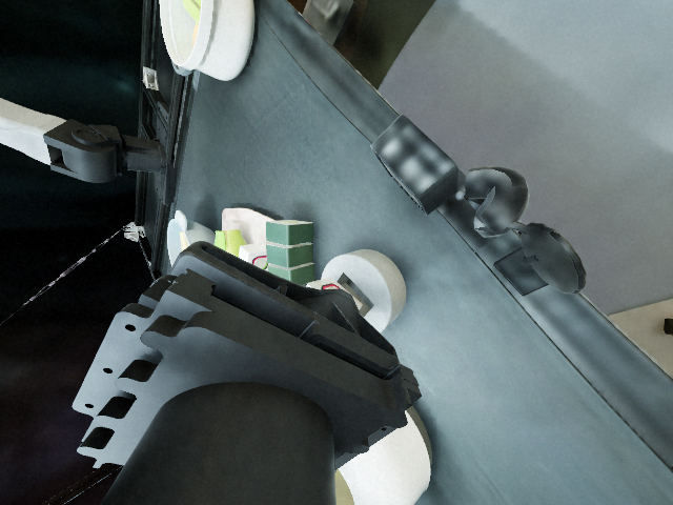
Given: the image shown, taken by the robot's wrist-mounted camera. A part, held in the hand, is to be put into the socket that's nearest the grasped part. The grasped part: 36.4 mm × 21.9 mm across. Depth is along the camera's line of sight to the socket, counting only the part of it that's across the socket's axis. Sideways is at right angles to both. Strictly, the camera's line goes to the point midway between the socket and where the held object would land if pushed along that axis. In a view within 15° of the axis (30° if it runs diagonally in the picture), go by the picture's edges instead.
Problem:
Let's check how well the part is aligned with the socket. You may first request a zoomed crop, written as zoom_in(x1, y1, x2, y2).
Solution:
zoom_in(290, 260, 410, 380)
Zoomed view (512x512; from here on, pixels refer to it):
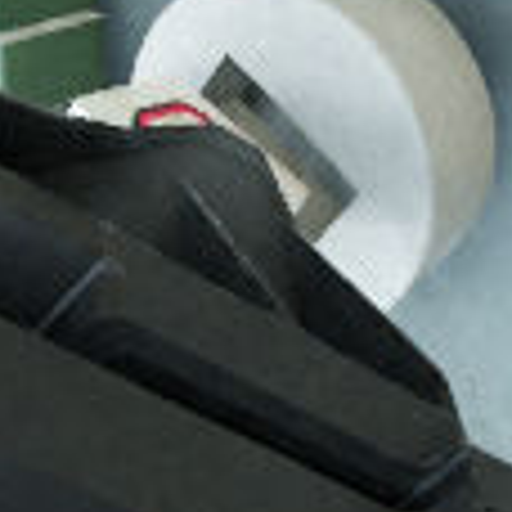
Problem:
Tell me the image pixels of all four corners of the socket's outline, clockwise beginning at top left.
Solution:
[227, 51], [361, 192], [298, 264], [177, 126]
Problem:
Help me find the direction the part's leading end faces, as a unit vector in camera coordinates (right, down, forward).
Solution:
[0.43, -0.02, 0.90]
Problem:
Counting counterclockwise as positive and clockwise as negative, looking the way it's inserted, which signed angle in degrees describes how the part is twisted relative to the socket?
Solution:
5°
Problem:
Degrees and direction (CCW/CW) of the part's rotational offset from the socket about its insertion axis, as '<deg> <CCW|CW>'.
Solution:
5 CCW
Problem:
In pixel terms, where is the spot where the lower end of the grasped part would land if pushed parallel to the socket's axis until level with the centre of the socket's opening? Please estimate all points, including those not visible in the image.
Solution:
[231, 159]
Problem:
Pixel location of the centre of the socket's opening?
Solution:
[262, 156]
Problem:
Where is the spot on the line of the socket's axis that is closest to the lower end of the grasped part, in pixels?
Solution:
[243, 167]
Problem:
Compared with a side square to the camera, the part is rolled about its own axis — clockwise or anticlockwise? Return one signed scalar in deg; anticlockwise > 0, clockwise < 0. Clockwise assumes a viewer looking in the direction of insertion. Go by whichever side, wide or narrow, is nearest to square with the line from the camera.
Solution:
25
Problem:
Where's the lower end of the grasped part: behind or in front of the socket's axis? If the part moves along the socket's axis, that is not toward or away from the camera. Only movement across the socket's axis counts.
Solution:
Behind
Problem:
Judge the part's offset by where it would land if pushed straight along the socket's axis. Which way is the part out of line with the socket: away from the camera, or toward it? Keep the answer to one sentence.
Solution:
It is out of line away from the camera.
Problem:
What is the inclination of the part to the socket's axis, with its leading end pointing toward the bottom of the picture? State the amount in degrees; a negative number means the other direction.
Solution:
0
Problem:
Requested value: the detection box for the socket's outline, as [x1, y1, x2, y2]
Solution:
[177, 51, 361, 264]
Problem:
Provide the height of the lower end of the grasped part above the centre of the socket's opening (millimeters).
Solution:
6.6
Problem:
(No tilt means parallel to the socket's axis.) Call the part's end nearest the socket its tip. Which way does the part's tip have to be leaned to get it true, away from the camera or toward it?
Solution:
Toward
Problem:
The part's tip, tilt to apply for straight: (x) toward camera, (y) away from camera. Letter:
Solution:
x
